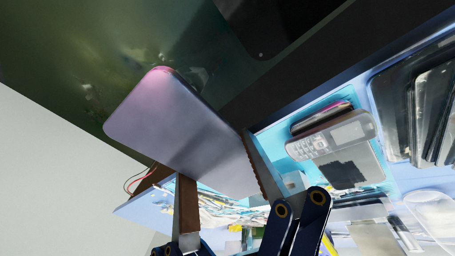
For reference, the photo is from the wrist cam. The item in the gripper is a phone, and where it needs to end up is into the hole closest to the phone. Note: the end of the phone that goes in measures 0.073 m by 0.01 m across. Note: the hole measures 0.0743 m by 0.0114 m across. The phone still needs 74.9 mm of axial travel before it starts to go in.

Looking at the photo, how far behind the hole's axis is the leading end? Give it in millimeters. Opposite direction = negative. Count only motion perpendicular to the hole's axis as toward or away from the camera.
-22
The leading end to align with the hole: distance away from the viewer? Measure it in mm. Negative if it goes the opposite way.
22
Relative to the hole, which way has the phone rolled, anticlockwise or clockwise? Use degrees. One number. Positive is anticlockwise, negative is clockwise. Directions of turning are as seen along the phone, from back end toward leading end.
9.3
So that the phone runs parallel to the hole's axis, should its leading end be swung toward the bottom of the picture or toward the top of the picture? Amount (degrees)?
up, 7.2 degrees
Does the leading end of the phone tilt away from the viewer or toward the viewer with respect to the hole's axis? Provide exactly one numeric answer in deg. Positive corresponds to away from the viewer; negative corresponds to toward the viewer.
0.9
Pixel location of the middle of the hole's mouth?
(273, 188)
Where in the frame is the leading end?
(258, 189)
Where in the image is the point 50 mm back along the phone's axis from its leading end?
(236, 173)
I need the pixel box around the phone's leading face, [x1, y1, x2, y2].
[239, 177, 280, 199]
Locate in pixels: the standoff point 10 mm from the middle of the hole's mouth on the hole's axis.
(271, 187)
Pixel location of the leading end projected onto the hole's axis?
(248, 177)
